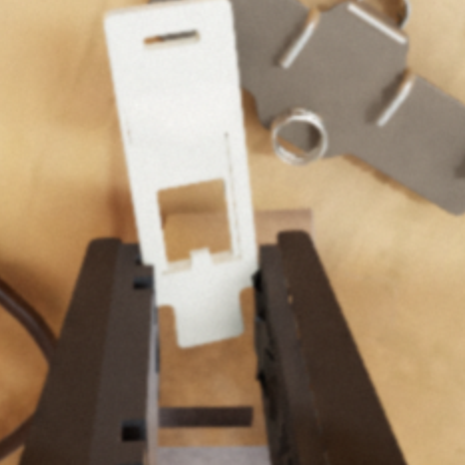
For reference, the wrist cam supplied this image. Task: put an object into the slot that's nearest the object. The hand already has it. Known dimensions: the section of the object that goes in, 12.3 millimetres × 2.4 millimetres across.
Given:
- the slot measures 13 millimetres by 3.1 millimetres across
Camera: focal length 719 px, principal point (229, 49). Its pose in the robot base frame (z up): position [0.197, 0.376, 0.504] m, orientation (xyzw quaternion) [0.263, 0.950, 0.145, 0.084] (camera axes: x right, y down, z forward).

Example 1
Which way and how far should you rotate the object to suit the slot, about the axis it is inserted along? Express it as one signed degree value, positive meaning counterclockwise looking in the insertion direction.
-16°
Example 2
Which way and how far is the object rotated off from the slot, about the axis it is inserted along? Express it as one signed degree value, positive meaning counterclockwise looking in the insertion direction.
+16°
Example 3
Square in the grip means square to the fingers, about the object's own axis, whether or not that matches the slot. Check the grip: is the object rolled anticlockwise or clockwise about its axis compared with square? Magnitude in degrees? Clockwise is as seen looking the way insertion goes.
7° anticlockwise
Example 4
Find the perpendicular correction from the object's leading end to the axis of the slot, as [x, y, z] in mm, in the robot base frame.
[2.4, -1.2, 0.4]
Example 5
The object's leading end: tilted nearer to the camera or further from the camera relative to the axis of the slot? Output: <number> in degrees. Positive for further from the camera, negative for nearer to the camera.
1
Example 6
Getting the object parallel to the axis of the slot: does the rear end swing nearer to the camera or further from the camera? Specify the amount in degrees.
1° further
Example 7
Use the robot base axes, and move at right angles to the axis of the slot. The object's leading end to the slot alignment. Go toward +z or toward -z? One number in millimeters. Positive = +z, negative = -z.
0.4
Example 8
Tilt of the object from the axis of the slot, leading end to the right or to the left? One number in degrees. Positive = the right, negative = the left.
0
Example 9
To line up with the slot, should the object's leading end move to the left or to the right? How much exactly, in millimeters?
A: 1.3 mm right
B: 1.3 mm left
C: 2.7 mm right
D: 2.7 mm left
D
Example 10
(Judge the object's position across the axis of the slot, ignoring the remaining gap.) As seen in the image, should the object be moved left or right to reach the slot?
Left
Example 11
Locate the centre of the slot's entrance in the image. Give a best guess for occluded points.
(198, 417)
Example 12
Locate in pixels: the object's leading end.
(210, 335)
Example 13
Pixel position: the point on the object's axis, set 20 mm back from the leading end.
(189, 180)
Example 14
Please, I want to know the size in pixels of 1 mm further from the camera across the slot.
6.6
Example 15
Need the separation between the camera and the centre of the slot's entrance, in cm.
9.6 cm
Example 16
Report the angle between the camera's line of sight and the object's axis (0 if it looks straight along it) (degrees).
50
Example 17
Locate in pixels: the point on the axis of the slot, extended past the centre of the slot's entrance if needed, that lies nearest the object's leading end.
(186, 338)
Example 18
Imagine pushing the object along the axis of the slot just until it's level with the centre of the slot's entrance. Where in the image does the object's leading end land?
(221, 413)
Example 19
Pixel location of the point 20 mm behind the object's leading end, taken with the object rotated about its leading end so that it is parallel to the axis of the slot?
(188, 179)
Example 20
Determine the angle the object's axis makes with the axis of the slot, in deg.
1
